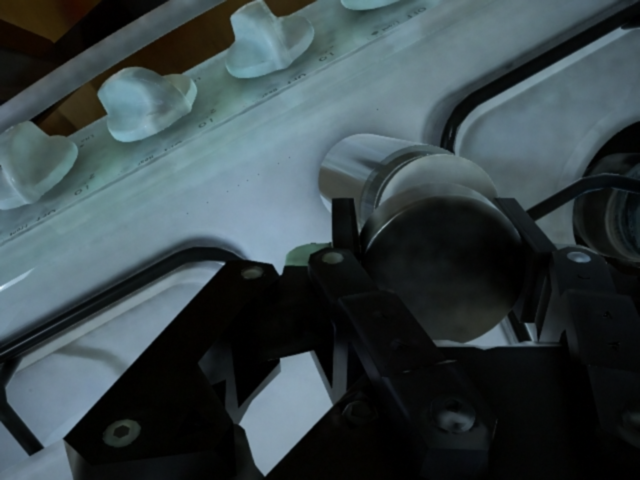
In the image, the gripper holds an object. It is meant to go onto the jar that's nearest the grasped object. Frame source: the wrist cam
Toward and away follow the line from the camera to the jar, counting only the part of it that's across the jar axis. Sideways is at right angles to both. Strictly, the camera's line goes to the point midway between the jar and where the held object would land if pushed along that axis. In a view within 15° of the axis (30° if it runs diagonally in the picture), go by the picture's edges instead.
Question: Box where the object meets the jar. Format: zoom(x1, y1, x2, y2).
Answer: zoom(200, 50, 550, 400)
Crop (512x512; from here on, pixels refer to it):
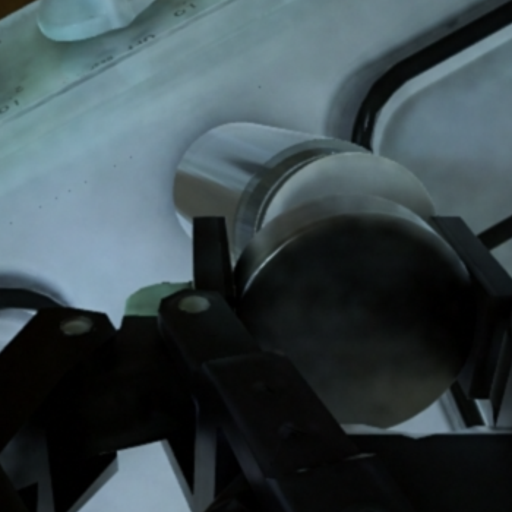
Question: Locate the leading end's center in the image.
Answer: [338, 301]
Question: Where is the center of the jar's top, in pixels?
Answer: [355, 249]
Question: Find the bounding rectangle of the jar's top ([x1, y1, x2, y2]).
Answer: [266, 154, 441, 337]
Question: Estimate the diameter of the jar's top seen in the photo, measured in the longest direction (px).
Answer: 188 px
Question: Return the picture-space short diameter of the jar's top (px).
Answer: 168 px
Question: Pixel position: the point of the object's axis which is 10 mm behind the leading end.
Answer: [350, 323]
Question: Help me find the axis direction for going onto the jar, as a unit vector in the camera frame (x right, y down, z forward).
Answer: [-0.19, -0.24, 0.95]
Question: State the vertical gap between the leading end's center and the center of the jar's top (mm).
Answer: 14 mm
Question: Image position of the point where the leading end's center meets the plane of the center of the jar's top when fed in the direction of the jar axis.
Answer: [313, 283]
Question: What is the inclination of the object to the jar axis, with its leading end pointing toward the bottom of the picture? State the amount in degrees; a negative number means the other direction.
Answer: -11
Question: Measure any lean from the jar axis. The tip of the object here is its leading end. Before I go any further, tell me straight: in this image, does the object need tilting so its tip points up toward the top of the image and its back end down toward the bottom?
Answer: No
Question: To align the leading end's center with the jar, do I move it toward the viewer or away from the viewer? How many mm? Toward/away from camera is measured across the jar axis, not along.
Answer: Away, 4 mm
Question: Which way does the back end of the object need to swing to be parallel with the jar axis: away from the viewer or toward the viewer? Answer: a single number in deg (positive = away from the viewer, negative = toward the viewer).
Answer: +5
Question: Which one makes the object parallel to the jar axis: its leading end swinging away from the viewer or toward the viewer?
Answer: Toward
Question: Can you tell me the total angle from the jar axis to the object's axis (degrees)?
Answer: 12°
